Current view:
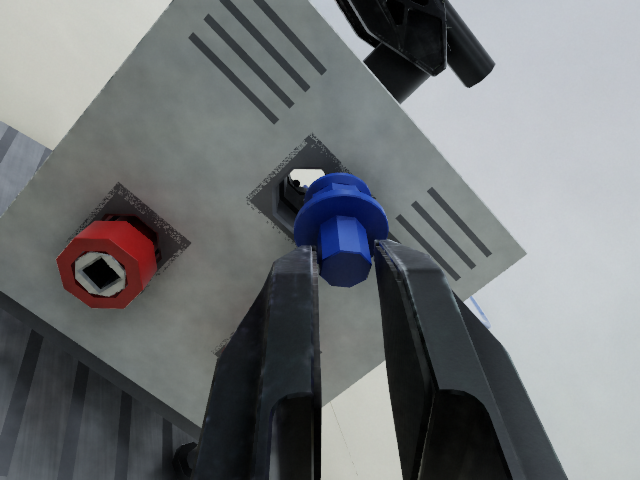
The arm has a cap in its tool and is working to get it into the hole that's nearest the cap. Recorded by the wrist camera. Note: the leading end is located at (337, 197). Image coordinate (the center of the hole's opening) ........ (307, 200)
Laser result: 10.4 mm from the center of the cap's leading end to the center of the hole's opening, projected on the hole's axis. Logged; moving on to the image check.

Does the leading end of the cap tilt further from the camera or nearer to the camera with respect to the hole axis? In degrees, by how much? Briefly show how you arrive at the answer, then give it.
If it were straight, the cap would be seen about 18° from end-on
It's seen about 35° from end-on
Its tail end leans 35 - 18 = 17° further from the camera, so its leading end points nearer to the camera
=> nearer, 17 degrees
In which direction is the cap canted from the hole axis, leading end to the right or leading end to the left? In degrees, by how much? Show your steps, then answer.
Leading end at (337, 197)
20 mm back along its center line: (342, 246)
If it were straight, that would be at (341, 225)
The difference has a component of 1.1 px to the right
At about 4.35 px/mm, that's 1.1 / 4.35 = 0.3 mm
Its tail end leans asin(0.3 / 20) = 1° that way, so its leading end points to the left
=> left, 1 degree
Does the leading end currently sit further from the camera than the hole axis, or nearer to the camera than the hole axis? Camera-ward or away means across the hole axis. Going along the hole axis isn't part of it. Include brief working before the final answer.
Leading end at (337, 197), hole at (307, 200)
Gap along the axis ≈ 10.4 mm
Pushed straight in, it lands at (335, 186)
Its miss has a component of 13.3 px nearer to the camera
Scale that way ≈ 3.29 px/mm
Offset = 13.3 / 3.29 = 4.0 mm
=> nearer
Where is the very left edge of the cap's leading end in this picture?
(305, 199)
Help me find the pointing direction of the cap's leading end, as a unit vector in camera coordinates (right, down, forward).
[-0.04, -0.65, 0.76]
